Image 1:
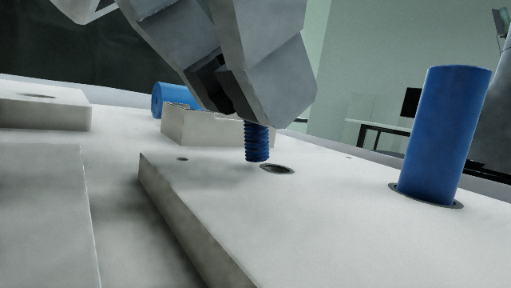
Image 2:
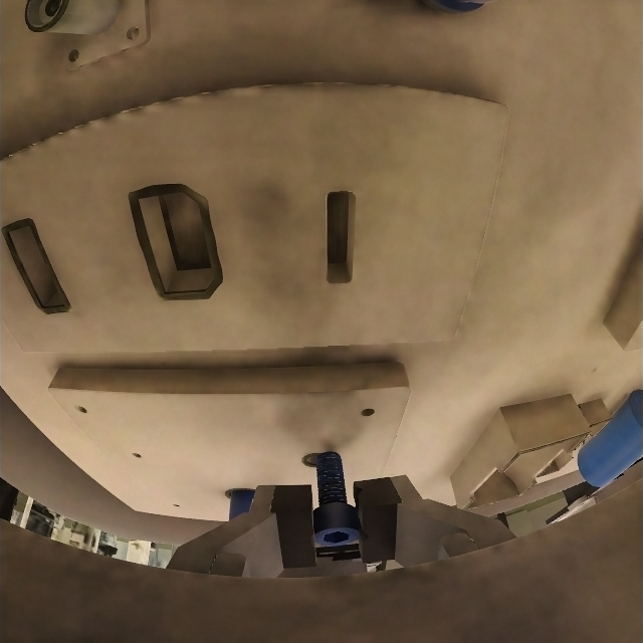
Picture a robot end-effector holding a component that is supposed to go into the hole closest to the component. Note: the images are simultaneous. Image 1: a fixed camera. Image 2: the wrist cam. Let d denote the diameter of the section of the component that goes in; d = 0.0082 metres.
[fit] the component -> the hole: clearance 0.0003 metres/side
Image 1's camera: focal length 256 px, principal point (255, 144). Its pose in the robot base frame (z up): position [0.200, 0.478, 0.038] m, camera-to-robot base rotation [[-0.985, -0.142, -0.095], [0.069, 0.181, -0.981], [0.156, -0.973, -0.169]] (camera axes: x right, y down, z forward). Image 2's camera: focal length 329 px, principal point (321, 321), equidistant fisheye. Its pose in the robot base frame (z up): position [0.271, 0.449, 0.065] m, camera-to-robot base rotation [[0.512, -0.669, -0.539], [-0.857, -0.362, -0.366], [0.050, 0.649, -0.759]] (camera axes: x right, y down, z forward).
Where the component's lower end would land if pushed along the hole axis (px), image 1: (255, 166)
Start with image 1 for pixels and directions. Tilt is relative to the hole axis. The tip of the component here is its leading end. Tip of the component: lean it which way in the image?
Left
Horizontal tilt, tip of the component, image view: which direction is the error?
Right
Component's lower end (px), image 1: (257, 158)
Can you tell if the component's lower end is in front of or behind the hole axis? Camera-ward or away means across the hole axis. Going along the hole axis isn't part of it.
In front
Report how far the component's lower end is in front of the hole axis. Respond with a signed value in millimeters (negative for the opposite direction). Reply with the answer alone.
2.3
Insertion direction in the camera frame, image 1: [-0.16, 0.97, 0.17]
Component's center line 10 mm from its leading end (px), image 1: (256, 128)
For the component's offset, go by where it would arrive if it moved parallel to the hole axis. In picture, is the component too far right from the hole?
No
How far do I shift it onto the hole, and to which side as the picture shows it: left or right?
7.1 mm to the right
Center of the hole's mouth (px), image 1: (276, 168)
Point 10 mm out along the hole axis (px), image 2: (321, 487)
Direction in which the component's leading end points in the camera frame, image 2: [-0.06, -0.47, 0.88]
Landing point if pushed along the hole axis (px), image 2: (328, 451)
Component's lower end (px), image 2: (328, 459)
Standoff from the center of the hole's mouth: 3.0 mm
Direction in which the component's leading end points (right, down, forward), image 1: [0.03, 0.96, 0.28]
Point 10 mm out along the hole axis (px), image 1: (281, 140)
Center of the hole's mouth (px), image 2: (319, 460)
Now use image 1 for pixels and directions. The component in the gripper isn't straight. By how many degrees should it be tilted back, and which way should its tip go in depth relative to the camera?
7.5°, tip toward the camera
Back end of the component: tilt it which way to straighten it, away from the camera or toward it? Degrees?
Away from the camera, 7.5°
